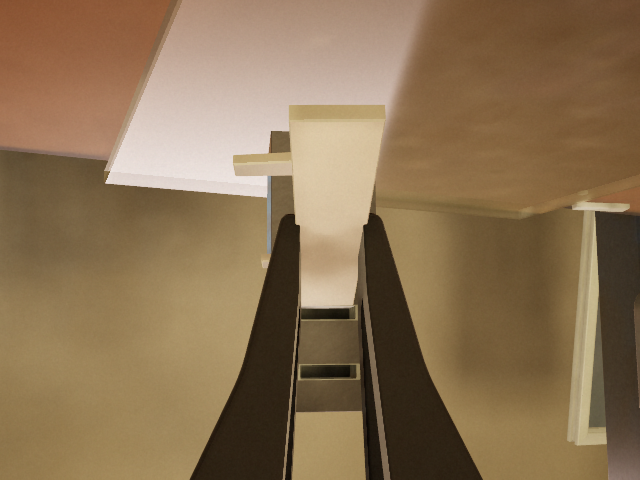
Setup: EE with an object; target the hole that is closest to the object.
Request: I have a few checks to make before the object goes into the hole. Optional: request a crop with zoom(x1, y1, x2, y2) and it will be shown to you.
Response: zoom(250, 230, 380, 360)
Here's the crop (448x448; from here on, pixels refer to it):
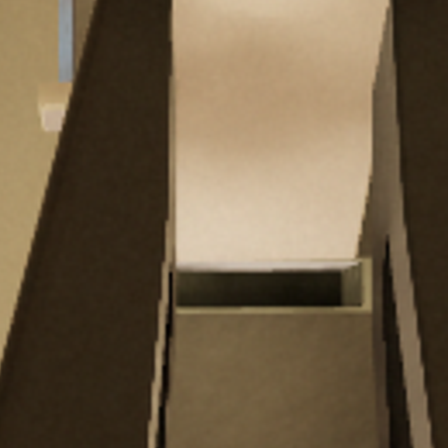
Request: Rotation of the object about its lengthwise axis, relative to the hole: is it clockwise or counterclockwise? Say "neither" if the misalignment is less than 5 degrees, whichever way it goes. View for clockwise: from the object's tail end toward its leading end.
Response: neither
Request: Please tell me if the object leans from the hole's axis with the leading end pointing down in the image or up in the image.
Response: down
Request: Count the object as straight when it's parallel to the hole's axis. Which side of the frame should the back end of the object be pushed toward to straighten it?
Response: Right
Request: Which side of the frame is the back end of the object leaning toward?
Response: Left
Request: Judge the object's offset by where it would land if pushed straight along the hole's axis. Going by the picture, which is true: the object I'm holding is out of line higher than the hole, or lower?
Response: higher
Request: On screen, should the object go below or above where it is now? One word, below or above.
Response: below
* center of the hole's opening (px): (268, 284)
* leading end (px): (265, 244)
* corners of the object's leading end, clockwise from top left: (174, 227), (355, 225), (356, 260), (174, 262)
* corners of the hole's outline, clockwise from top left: (172, 261), (363, 261), (363, 307), (172, 308)
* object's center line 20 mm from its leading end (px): (267, 150)
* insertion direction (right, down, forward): [-0.10, 0.15, 0.98]
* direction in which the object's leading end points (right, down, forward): [0.00, 0.38, 0.93]
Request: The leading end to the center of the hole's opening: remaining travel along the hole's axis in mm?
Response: Can't tell exactly from nearly end-on: probably 0 to 8 mm. A look from the side would help.
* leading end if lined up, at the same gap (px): (270, 283)
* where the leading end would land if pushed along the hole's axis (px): (263, 245)
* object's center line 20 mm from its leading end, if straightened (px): (300, 221)
